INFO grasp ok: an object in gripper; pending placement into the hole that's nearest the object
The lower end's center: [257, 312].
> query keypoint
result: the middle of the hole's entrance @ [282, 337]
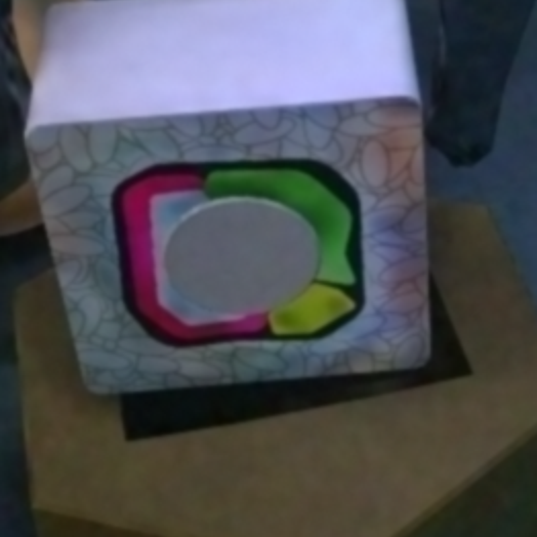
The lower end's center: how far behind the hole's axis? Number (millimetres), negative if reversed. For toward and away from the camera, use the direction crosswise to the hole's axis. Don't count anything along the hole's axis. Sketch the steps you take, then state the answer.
Lower end at [257, 312], hole at [282, 337]
Gap along the axis ≈ 4.3 mm
Pushed straight in, it lands at [260, 340]
Its miss has a component of 0.0 px toward the viewer
Scale that way ≈ 6.05 px/mm
Offset = 0.0 / 6.05 = 0.0 mm
Answer: 0.0
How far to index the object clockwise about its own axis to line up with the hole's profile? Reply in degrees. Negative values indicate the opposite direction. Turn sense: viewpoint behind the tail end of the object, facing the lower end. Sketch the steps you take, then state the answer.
Across its lower end, its midline runs from [94, 326] to [421, 299]
Matched to the hole, that would run from [94, 346] to [416, 280]
So it's rolled about 10° clockwise
Answer: -10
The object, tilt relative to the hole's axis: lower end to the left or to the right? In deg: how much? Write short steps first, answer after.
Lower end at [257, 312]
30 mm back along its center line: [228, 99]
If it were straight, that would be at [235, 92]
The difference has a component of 7.4 px to the left
At about 10.02 px/mm, that's 7.4 / 10.02 = 0.7 mm
Its tail end leans asin(0.7 / 30) = 1° that way, so its lower end points to the right
Answer: Right, 1 deg
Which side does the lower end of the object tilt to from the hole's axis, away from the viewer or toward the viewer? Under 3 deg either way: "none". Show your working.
Lower end at [257, 312]
30 mm back along its center line: [228, 99]
If it were straight, that would be at [235, 92]
The difference has a component of 5.5 px toward the viewer
At about 5.67 px/mm, that's 5.5 / 5.67 = 1.0 mm
Its tail end leans asin(1.0 / 30) = 2° that way, so its lower end points away from the viewer
Answer: none
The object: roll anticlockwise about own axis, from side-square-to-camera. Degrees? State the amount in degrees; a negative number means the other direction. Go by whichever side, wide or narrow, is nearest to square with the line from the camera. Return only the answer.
-5
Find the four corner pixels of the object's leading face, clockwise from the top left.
[100, 262], [413, 236], [430, 367], [87, 396]
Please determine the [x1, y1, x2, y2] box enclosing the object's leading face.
[87, 236, 430, 396]
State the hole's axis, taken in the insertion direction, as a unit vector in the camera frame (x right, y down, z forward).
[0.03, 0.78, 0.62]
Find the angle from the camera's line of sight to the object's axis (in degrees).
46 deg
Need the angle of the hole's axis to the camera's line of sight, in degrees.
46 deg
